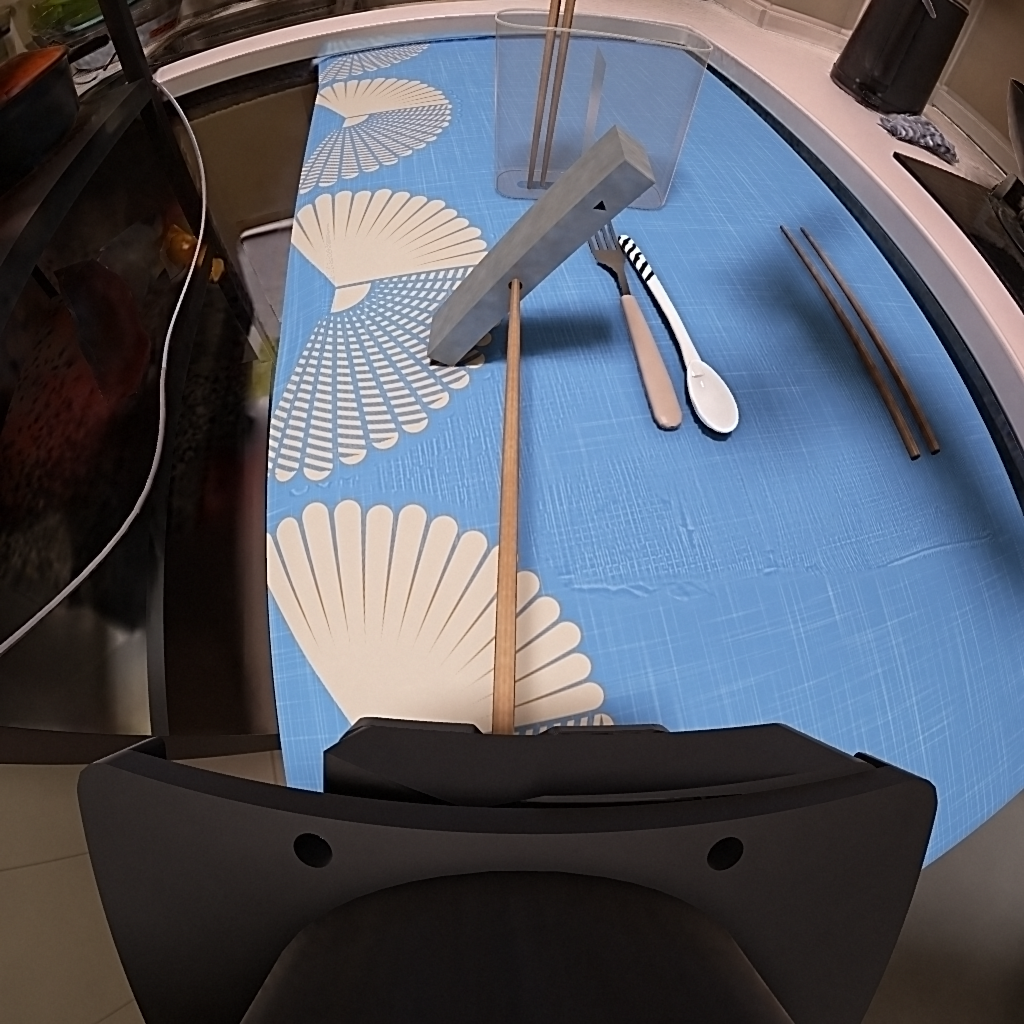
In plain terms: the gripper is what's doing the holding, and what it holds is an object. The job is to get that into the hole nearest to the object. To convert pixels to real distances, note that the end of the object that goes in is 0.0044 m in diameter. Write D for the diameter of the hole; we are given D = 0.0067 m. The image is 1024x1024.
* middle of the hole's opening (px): [515, 285]
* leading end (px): [515, 280]
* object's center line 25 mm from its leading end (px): [514, 315]
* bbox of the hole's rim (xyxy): [508, 280, 522, 290]
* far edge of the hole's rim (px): [515, 290]
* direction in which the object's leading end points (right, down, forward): [0.02, -0.89, 0.45]

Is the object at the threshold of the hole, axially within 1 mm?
yes
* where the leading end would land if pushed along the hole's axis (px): [515, 280]

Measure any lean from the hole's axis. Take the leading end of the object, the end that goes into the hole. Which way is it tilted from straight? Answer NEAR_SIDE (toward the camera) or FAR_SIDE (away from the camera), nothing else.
FAR_SIDE

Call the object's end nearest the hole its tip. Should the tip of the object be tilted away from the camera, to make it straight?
No

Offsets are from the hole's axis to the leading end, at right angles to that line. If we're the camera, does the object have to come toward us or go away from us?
away from us

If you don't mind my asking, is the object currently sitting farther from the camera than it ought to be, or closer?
closer
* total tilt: 5°
